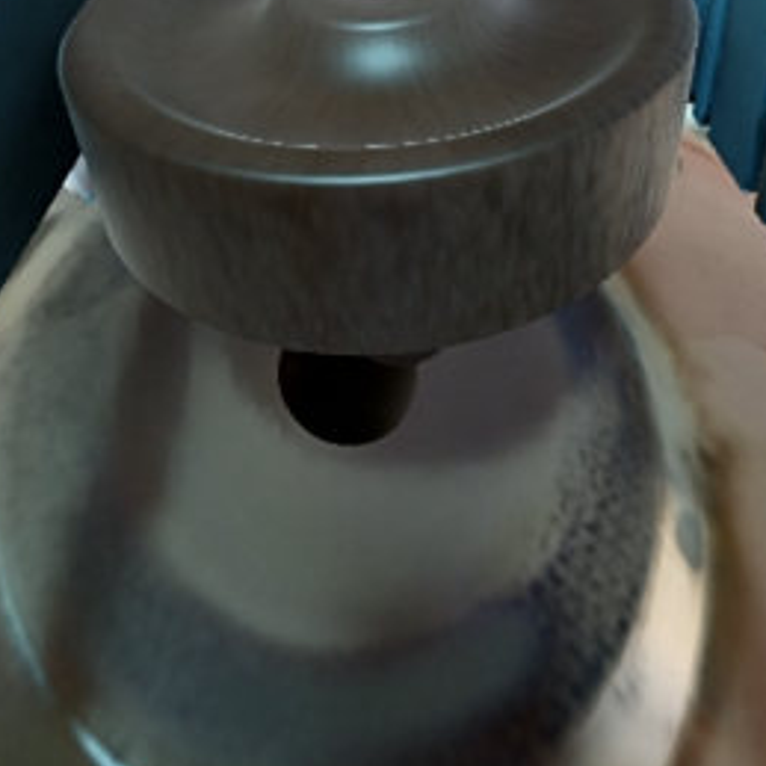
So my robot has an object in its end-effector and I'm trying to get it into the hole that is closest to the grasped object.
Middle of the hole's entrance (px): [348, 369]
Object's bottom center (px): [403, 323]
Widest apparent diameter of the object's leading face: 107 px
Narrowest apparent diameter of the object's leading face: 88 px
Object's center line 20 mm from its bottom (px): [395, 215]
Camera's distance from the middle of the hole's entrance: 12.2 cm
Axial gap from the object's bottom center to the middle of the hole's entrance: 14.3 mm
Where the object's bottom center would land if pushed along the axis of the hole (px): [384, 371]
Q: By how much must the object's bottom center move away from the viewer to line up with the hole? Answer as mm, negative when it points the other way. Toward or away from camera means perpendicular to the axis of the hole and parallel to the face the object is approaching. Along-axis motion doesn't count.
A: -1.9
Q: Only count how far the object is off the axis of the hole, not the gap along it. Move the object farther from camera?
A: No
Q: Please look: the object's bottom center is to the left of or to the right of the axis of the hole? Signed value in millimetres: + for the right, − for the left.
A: 5.1
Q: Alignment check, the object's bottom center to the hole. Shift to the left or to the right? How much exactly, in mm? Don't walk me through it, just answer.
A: 5.1 mm left
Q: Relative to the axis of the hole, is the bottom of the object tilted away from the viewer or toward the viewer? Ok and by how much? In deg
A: 6° toward
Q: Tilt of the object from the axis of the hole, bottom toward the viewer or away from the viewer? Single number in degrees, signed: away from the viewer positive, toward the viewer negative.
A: -6
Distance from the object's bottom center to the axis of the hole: 5.5 mm
